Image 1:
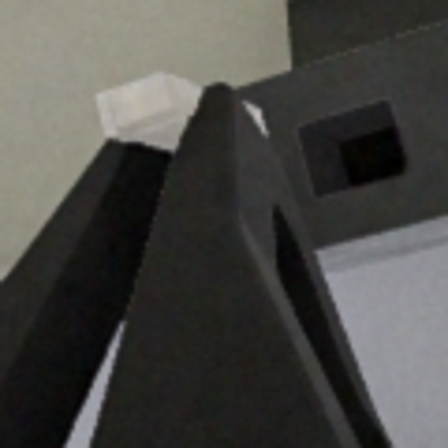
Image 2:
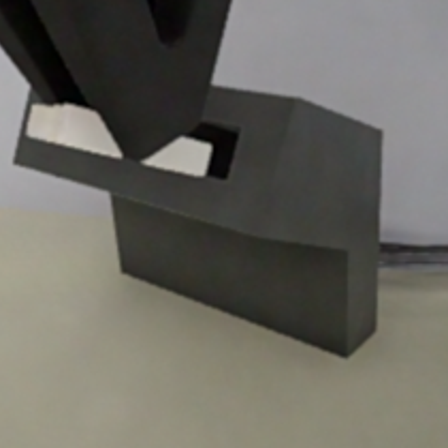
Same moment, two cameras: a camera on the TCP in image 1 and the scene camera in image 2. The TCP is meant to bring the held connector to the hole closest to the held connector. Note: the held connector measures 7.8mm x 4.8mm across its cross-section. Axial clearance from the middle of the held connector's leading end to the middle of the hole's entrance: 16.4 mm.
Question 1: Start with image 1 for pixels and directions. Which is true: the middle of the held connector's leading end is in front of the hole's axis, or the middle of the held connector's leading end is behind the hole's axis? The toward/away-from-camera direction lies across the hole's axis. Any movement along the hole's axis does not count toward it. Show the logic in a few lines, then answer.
Image 1: leading end at (236, 136), hole at (352, 148)
Image 2: leading end at (188, 157), hole at (204, 148)
Let g be the gap along the axis, d the offset away from image 1's camera, and s the offset downward in image 1
s ≈ 3.4 mm
In image 1 it looks 13.1 mm out along the axis: 0.29 g + 0.96 d - 0.03 s = 13.1
In image 2 it looks 2.1 mm out along the axis: 0.58 g - 0.68 d - 0.44 s = 2.1
Solving: g = 16.5 mm, d = 8.8 mm
Final answer: Behind
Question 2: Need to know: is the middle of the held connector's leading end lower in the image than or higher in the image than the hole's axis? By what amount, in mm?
3.4 mm lower
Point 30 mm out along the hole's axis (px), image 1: (276, 119)
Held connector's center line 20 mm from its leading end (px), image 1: (174, 116)
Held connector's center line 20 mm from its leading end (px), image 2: (103, 135)
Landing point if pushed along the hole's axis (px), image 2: (245, 171)
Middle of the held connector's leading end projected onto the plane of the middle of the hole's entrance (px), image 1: (280, 150)
